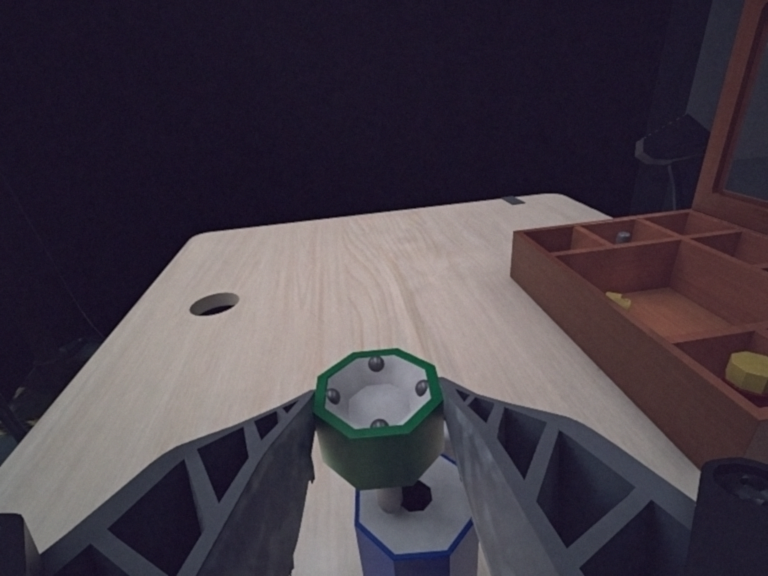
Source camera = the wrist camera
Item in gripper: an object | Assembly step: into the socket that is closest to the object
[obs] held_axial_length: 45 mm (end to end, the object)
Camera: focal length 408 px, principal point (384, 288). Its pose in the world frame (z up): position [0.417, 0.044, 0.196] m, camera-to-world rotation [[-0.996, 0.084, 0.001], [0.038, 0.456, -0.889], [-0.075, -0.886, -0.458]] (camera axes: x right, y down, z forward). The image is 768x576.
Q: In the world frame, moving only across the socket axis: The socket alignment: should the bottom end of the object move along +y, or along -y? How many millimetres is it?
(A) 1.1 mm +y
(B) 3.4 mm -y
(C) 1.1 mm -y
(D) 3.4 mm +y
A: B

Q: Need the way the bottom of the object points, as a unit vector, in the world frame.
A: [0.00, -0.01, -1.00]

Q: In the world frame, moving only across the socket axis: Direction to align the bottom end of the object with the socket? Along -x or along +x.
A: -x

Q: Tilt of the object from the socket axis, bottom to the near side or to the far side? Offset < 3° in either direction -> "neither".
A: neither

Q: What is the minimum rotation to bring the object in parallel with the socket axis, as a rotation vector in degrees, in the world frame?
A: [1, 0, 0]

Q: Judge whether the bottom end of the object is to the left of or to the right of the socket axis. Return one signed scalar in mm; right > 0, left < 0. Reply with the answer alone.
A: -7.4

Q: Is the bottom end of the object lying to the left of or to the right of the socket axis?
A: left

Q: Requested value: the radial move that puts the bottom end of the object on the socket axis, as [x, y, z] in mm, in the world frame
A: [-7.4, -3.4, 0.0]

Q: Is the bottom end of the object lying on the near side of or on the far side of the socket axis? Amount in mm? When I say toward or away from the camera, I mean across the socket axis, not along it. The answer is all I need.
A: 3.4 mm to the near side

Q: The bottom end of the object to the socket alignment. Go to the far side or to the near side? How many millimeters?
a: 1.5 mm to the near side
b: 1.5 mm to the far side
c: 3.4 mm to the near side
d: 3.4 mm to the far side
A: d

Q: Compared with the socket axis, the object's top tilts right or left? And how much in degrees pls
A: 0°
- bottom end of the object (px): (390, 505)
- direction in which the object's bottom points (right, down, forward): [0.08, 0.88, 0.47]
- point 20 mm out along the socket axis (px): (411, 448)
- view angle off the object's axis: 34°
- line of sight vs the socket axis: 36°
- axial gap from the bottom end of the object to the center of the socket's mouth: 1.3 mm
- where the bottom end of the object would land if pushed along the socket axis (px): (390, 508)
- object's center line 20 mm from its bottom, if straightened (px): (385, 457)
